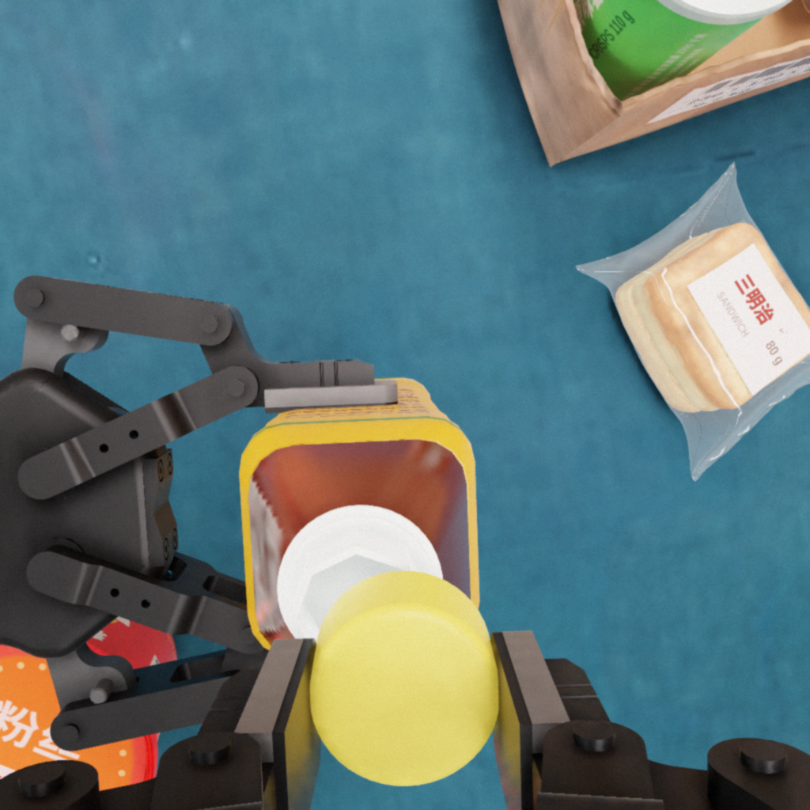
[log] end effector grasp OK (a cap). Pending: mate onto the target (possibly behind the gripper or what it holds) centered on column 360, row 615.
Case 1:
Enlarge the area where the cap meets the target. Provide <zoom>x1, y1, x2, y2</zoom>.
<zoom>260, 470, 600, 810</zoom>
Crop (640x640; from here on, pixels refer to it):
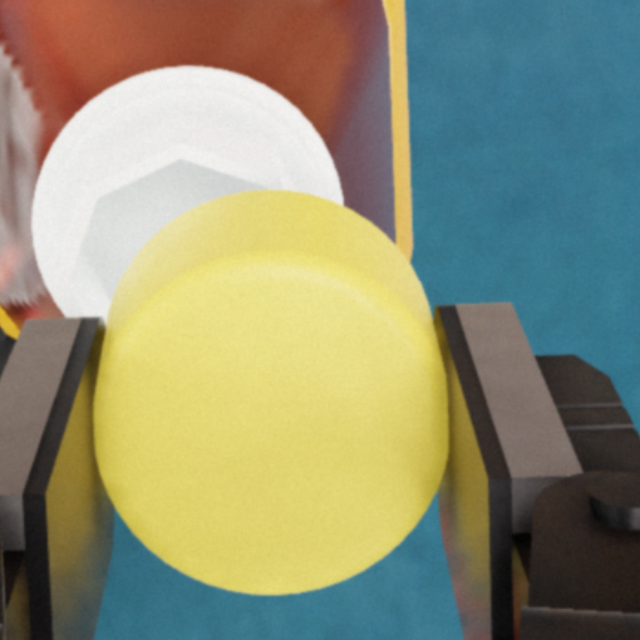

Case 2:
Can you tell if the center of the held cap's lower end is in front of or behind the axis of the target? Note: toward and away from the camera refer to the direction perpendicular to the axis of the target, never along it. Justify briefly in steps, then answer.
Leading end at (269, 348), target at (187, 274)
Gap along the axis ≈ 3.4 mm
Pushed straight on, it lands at (268, 335)
Its miss has a component of 64.7 px away from the viewer
Scale that way ≈ 10.17 px/mm
Offset = 64.7 / 10.17 = 6.4 mm
Answer: Behind

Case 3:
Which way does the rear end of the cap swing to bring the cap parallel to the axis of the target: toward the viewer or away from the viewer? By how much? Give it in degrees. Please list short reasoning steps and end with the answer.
Leading end at (269, 348)
10 mm back along its center line: (271, 394)
If it were straight, that would be at (273, 391)
The difference has a component of 3.0 px away from the viewer
At about 10.98 px/mm, that's 3.0 / 10.98 = 0.3 mm
Its rear end leans asin(0.3 / 10) = 2° that way, so its leading end points toward the viewer
Answer: Toward, 2°

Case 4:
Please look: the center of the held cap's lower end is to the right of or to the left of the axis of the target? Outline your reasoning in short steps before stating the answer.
Leading end at (269, 348), target at (187, 274)
Gap along the axis ≈ 3.4 mm
Pushed straight on, it lands at (268, 335)
Its miss has a component of 77.5 px to the right
Scale that way ≈ 10.49 px/mm
Offset = 77.5 / 10.49 = 7.4 mm
Answer: Right

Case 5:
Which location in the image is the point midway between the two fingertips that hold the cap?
(274, 445)

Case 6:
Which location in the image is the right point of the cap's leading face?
(434, 341)

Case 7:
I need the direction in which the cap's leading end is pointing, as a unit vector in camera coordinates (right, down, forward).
[-0.02, -0.13, 0.99]

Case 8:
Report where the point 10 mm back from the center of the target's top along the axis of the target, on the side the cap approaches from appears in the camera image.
(187, 311)
